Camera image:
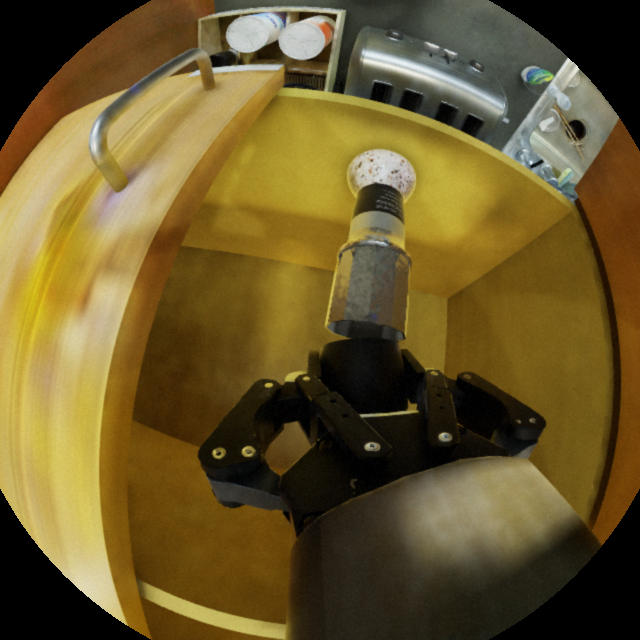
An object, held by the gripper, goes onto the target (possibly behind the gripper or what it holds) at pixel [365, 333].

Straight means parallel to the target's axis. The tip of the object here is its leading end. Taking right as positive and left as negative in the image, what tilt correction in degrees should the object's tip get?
11°

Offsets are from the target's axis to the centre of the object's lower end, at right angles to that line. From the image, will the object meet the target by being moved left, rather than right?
No

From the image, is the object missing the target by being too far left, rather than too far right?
Yes

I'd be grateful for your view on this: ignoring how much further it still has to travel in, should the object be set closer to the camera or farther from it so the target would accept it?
closer

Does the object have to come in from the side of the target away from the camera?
Yes

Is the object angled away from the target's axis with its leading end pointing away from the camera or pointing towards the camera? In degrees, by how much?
0 degrees

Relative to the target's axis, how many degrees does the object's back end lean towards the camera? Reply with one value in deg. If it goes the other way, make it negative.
0
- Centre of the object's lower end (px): [360, 346]
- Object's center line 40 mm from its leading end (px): [362, 407]
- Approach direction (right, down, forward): [0.18, -0.95, 0.27]
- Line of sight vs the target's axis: 76 degrees
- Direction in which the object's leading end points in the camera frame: [-0.01, -0.95, 0.30]
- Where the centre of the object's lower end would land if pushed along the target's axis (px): [361, 337]
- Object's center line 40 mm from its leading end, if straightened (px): [350, 407]
